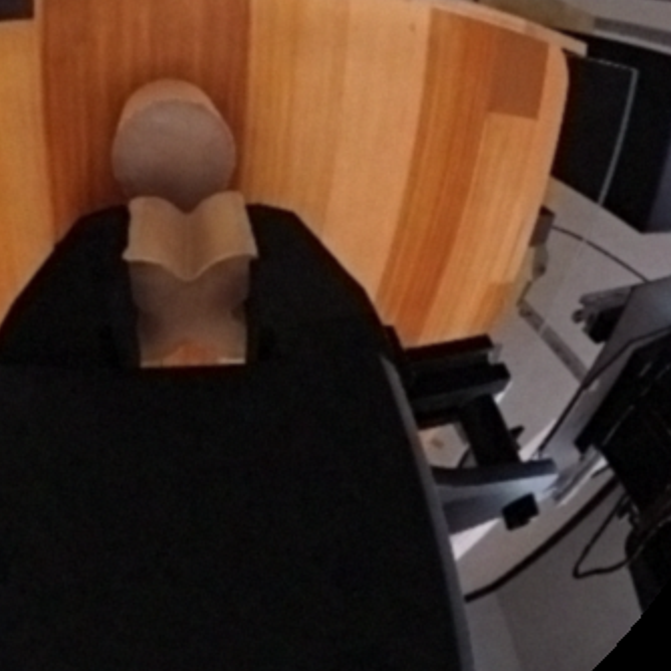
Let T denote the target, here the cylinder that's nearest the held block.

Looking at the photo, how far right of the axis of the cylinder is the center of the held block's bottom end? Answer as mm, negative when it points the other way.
+0.5
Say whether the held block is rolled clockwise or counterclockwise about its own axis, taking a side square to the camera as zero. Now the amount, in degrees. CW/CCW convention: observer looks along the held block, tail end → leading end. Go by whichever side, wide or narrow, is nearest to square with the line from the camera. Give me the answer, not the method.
counterclockwise, 2°
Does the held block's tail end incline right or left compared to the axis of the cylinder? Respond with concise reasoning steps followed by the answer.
Leading end at (188, 242)
20 mm back along its center line: (188, 296)
If it were straight, that would be at (195, 293)
The difference has a component of 6.5 px left
At about 5.35 px/mm, that's 6.5 / 5.35 = 1.2 mm
Its tail end leans asin(1.2 / 20) = 3° that way, so its leading end points right
=> left
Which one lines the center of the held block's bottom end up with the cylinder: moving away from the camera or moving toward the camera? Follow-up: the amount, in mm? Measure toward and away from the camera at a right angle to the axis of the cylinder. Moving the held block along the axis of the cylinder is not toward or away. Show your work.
Leading end at (188, 242), cylinder at (174, 159)
Gap along the axis ≈ 10.2 mm
Pushed straight on, it lands at (185, 222)
Its miss has a component of 64.2 px away from the camera
Scale that way ≈ 3.88 px/mm
Offset = 64.2 / 3.88 = 16.5 mm
=> toward, 16.5 mm
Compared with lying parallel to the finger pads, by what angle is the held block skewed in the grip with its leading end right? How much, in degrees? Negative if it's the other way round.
0
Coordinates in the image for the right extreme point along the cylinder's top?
(235, 150)
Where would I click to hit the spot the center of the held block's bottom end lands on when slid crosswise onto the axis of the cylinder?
(176, 174)
